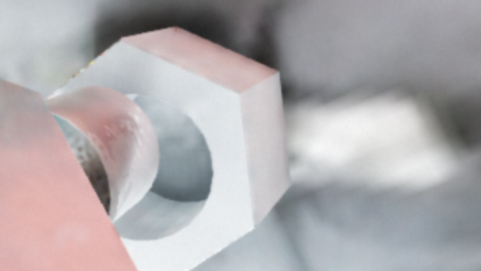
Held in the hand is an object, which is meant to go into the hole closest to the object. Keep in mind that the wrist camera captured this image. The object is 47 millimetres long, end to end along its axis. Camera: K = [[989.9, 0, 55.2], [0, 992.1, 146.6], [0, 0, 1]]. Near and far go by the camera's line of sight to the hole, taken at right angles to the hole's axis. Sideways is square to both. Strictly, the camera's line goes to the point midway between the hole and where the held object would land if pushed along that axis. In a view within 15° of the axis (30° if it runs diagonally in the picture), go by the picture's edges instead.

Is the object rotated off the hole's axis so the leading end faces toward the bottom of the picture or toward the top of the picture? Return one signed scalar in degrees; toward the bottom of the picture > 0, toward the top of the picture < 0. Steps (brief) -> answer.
Leading end at x=95, y=151
10 mm back along its center line: x=68, y=165
If it were straight, that would be at x=69, y=163
The difference has a component of 1.3 px toward the bottom of the picture
At about 7.31 px/mm, that's 1.3 / 7.31 = 0.2 mm
Its back end leans asin(0.2 / 10) = 1° that way, so its leading end points toward the top of the picture
So: -1
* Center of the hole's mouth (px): x=136, y=168
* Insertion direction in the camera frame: [0.38, -0.17, 0.91]
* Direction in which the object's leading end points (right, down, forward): [0.40, -0.20, 0.90]
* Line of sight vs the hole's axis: 21°
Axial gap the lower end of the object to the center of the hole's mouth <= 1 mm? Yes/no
No
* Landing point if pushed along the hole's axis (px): x=120, y=138
